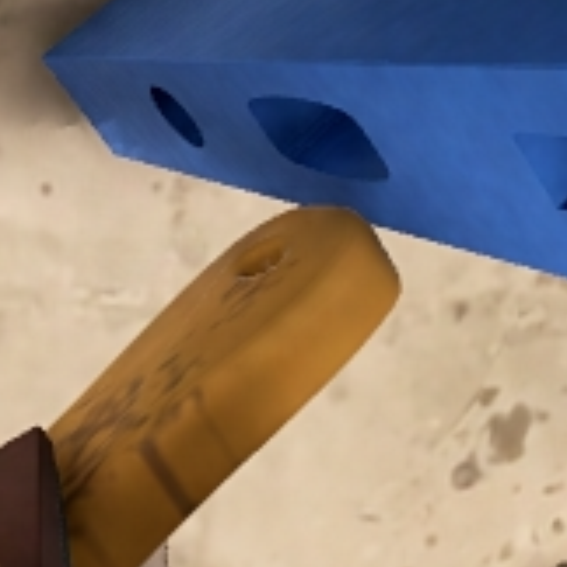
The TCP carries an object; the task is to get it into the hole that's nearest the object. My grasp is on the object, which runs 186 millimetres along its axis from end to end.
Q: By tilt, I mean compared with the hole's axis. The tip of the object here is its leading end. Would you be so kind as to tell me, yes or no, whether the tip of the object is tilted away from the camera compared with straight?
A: Yes
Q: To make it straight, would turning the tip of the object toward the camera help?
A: Yes
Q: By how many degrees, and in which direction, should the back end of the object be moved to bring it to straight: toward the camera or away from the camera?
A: 15.8°, away from the camera
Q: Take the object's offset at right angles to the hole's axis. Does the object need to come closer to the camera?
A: Yes.
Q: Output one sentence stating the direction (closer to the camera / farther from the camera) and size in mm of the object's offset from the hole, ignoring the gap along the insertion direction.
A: The object is 6.0 mm farther from the camera.
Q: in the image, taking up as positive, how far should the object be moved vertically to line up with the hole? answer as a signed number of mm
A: +16.3 mm
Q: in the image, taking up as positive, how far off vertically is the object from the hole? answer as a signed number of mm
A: -16.3 mm
